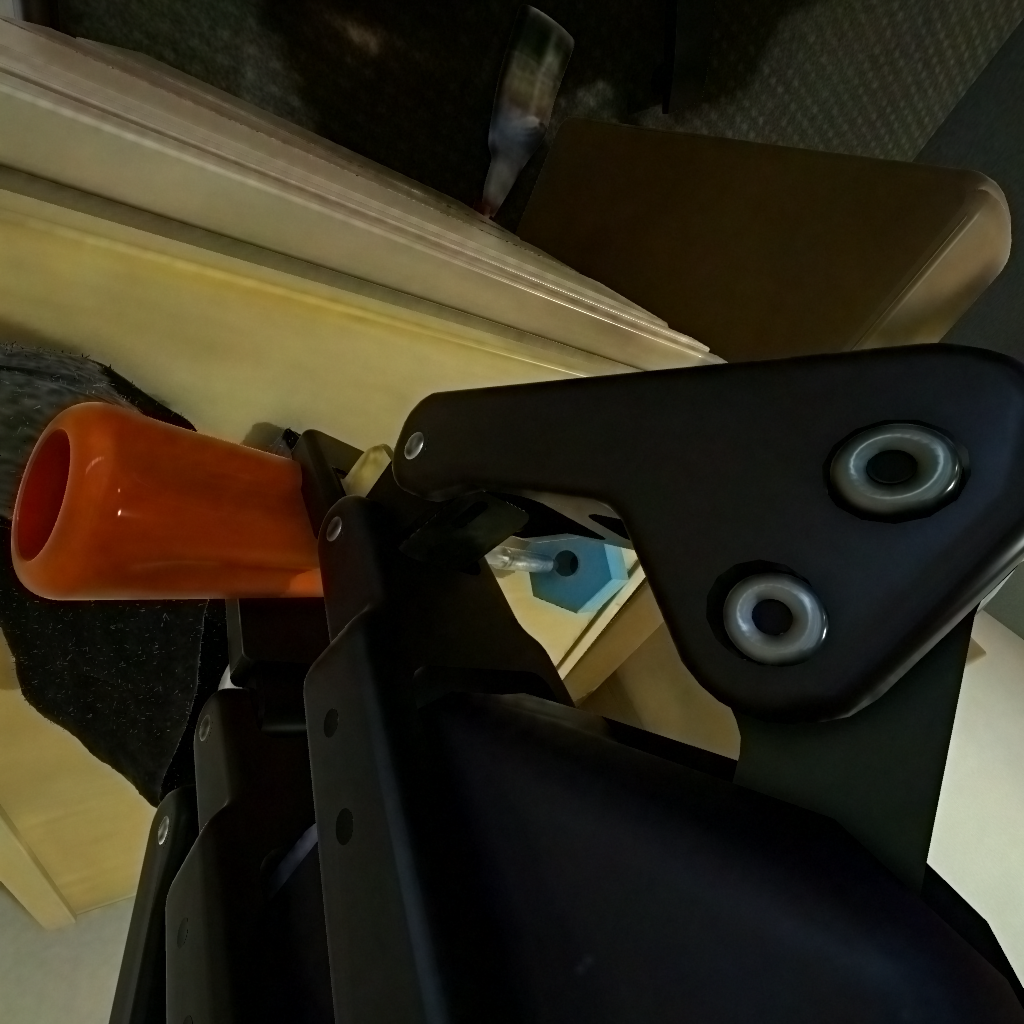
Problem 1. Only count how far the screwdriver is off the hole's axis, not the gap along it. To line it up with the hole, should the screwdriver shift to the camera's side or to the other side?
the camera's side
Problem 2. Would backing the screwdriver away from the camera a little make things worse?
Yes
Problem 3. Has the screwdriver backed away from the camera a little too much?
Yes
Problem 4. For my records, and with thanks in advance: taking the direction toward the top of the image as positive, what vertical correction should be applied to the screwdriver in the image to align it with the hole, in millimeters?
+1.7 mm
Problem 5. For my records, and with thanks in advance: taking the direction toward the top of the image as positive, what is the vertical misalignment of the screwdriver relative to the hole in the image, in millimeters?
-1.7 mm
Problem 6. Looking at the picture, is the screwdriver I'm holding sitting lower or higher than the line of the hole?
lower
